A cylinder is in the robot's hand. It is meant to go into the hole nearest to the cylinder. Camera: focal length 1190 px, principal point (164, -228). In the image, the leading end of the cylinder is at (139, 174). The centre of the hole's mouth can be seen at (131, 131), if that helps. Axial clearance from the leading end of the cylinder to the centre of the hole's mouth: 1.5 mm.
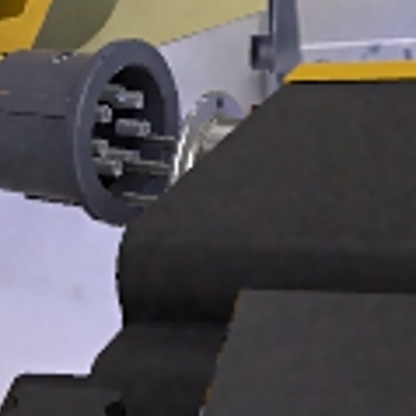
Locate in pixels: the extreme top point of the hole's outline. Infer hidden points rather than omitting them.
(139, 65)

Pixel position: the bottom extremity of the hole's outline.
(123, 198)

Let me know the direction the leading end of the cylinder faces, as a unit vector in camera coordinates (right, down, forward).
[-0.88, 0.05, 0.47]

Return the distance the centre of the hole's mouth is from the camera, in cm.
20.7 cm

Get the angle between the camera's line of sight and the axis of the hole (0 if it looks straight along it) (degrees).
55°

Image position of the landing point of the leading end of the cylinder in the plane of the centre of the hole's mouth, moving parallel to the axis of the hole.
(132, 173)

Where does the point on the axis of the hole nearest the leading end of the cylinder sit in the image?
(139, 132)

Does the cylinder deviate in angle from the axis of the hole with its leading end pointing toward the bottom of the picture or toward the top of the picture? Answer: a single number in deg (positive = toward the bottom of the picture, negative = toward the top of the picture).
0

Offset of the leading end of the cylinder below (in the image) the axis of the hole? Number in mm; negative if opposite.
6.6

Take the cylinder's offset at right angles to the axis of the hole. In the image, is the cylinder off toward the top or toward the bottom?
Bottom
